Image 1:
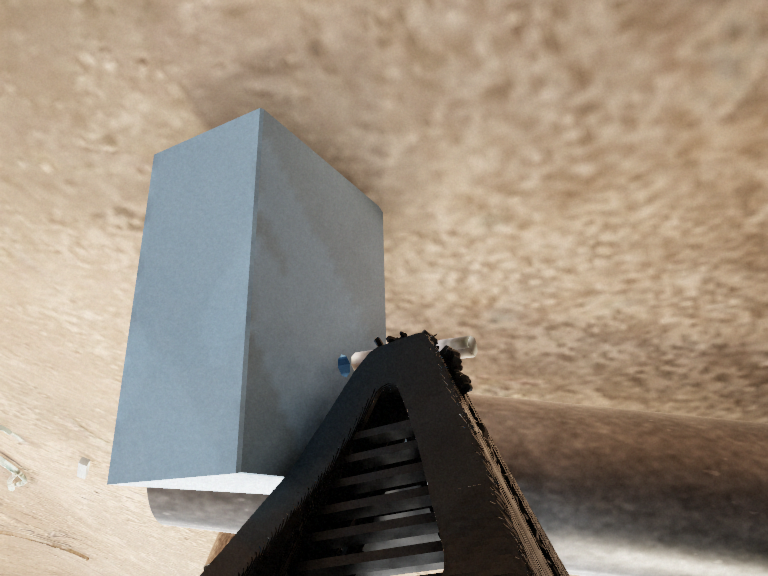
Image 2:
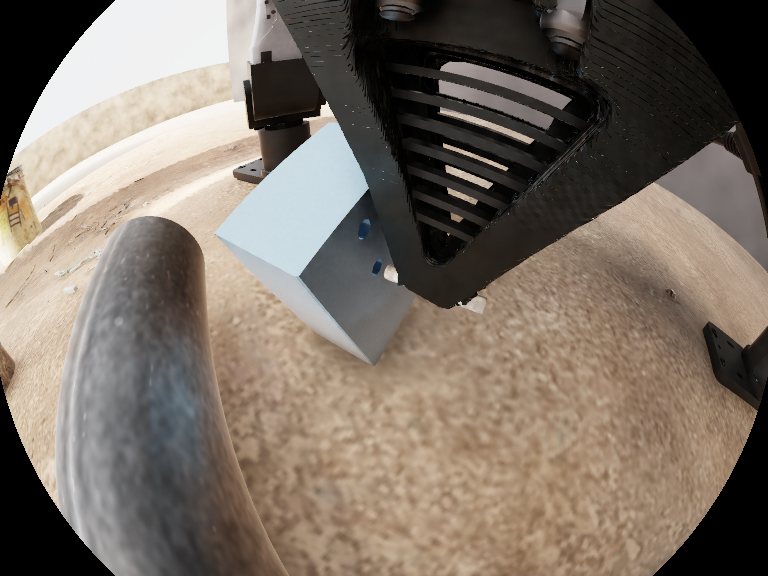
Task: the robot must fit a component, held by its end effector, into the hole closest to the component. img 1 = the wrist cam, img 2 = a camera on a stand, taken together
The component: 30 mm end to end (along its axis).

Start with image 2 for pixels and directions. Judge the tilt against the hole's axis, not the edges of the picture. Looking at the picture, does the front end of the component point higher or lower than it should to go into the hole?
lower
